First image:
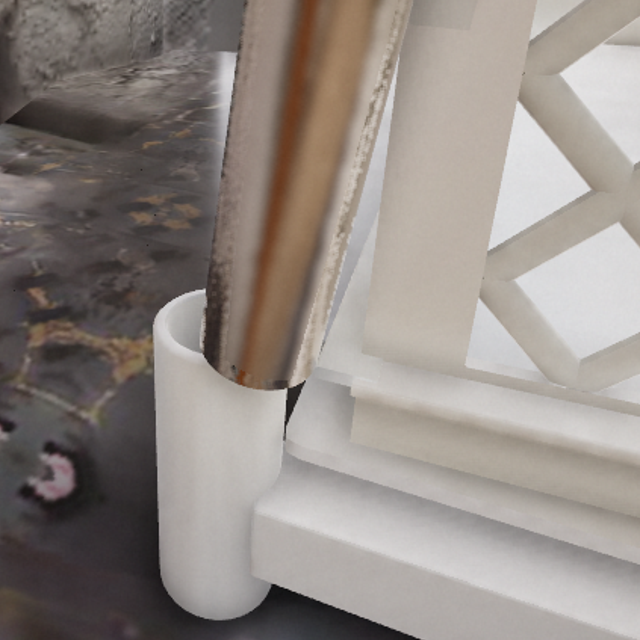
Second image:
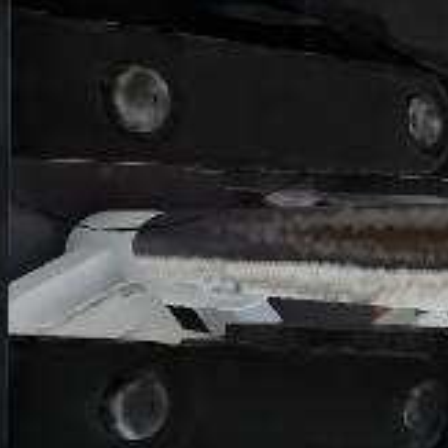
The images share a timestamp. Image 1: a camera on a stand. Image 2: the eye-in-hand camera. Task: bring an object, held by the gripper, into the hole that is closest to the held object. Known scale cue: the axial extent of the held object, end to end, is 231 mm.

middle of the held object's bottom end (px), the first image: (258, 345)
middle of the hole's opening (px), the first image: (221, 321)
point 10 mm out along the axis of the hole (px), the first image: (223, 262)
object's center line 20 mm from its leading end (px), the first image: (283, 220)
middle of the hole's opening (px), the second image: (232, 261)
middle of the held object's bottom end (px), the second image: (179, 249)
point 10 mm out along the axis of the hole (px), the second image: (256, 262)
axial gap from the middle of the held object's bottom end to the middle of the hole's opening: 3.2 mm
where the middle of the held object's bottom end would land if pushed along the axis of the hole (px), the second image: (172, 249)
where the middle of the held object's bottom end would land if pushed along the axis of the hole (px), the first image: (257, 365)

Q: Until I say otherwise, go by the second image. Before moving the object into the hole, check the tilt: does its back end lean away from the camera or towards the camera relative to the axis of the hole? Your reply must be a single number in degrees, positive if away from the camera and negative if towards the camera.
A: -10

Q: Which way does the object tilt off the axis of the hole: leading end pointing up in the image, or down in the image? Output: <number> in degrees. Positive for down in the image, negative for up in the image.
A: 0

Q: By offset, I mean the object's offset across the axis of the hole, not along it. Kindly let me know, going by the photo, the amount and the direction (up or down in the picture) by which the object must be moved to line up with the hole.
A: Down, 1.9 mm

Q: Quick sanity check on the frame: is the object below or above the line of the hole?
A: Above

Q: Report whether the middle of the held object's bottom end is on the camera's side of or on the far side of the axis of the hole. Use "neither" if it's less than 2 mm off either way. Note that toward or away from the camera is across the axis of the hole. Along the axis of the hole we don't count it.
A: camera's side

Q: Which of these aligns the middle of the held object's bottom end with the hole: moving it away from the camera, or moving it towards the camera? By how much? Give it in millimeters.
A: 11.0 mm away
